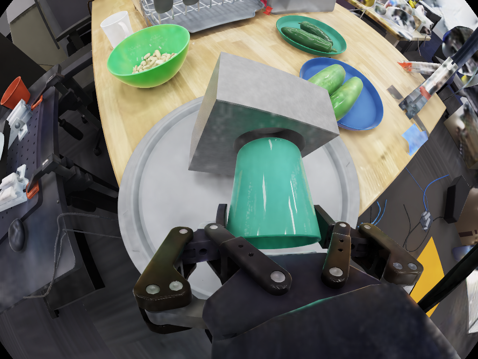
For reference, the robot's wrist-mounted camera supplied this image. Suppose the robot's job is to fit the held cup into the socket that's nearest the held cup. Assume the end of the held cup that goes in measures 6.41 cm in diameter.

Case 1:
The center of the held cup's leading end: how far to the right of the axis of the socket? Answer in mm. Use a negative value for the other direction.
-0.6
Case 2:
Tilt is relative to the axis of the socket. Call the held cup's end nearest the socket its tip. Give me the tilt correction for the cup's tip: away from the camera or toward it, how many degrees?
Toward the camera, 8°
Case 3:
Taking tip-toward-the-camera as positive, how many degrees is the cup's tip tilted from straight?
-8 degrees
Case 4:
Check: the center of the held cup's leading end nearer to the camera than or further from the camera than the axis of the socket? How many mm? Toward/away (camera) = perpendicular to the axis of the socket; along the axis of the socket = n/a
Further, 7.4 mm
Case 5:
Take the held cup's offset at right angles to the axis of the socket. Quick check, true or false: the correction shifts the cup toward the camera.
True
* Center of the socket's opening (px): (269,146)
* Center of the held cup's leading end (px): (269,153)
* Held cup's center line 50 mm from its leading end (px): (271,205)
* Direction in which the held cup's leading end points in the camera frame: [0.03, -0.91, 0.42]
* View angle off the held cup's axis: 58°
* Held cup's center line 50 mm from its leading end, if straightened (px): (271,207)
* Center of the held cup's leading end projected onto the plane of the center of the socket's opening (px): (269,150)
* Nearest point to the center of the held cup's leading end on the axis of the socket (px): (269,150)
